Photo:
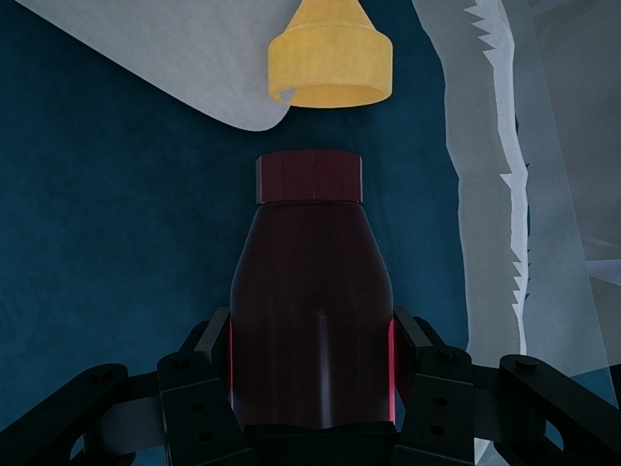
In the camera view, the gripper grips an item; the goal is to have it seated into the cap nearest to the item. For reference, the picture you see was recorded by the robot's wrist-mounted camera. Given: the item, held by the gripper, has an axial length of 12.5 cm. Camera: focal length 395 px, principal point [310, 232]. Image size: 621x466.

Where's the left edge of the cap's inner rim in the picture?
[275, 97]
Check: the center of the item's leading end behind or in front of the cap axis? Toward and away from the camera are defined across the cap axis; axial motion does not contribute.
In front
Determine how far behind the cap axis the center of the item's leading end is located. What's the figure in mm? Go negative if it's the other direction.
-4.4
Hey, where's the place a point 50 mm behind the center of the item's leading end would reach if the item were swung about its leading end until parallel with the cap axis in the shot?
[310, 298]
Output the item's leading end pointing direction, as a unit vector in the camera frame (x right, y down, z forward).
[-0.02, -1.00, 0.00]
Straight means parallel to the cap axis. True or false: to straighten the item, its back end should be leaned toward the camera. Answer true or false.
false
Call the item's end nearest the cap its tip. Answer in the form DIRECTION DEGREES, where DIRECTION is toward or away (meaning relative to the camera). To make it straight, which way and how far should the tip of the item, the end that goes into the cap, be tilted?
toward 7
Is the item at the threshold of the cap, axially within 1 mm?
No
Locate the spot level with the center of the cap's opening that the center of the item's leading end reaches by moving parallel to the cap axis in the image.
[308, 94]
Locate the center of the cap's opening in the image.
[329, 97]
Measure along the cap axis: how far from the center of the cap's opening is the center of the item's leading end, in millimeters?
22.2 mm
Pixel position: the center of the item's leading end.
[309, 160]
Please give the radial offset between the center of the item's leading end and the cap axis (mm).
8.6 mm
